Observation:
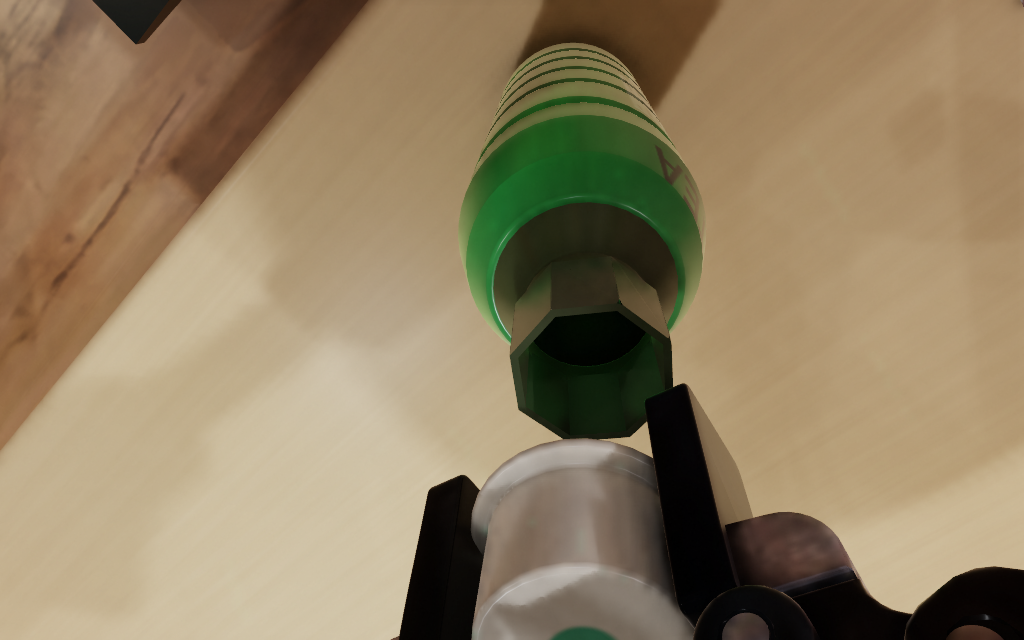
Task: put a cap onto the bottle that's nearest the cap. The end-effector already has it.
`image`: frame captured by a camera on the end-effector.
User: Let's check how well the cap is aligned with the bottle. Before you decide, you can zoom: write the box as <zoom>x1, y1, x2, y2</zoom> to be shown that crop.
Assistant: <zoom>220, 110, 750, 640</zoom>
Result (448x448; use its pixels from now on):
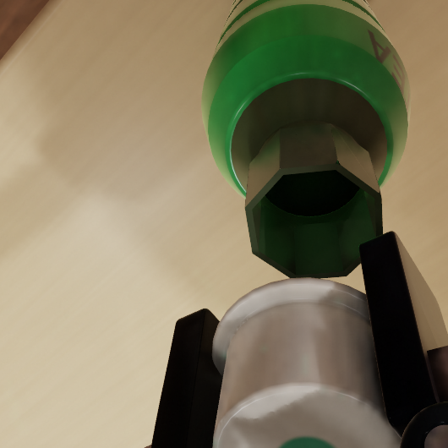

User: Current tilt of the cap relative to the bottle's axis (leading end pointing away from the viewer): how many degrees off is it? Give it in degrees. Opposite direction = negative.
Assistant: +3

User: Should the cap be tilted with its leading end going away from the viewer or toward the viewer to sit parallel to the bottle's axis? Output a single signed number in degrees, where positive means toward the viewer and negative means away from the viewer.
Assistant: +3

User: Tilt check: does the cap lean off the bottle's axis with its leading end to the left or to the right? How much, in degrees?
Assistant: 1 deg right

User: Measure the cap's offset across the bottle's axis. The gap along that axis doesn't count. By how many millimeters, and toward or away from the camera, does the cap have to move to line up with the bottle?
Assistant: 17 mm toward the camera.

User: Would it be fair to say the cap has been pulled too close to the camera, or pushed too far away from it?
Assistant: pushed

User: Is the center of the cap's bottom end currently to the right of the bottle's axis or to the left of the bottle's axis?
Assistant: Left

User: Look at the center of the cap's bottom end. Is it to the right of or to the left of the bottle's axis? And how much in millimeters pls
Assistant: 3 mm left
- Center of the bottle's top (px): [314, 226]
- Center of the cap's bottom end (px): [306, 354]
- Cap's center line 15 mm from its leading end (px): [307, 416]
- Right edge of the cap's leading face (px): [404, 351]
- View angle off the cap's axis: 42 deg
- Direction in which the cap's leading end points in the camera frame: [0.08, -0.43, 0.90]
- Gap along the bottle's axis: 18 mm
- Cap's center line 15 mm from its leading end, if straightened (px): [310, 419]
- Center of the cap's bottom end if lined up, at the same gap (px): [319, 281]
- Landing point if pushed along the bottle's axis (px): [303, 293]
